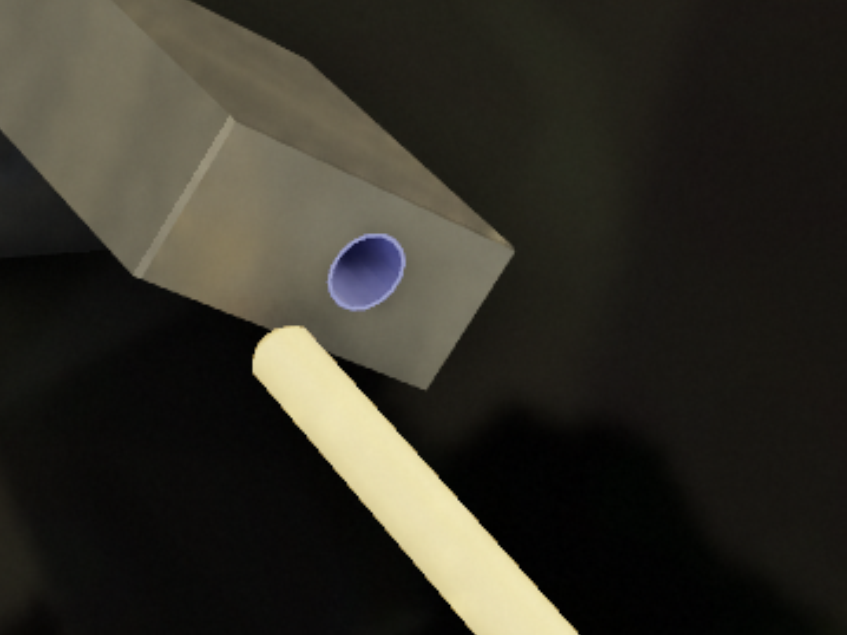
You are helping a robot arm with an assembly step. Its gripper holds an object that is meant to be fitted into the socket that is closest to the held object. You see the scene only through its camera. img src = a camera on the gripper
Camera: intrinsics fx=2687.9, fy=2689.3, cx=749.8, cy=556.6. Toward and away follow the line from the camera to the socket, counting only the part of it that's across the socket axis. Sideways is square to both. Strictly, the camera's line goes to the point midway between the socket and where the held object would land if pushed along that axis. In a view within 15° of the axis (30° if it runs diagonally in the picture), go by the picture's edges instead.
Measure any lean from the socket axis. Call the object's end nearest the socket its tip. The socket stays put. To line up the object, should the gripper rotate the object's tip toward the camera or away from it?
Rotate the tip 18° away from the camera.
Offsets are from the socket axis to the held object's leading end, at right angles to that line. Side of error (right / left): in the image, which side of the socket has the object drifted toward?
Left
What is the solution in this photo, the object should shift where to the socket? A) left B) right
B
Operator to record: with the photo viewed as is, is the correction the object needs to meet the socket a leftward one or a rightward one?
Rightward
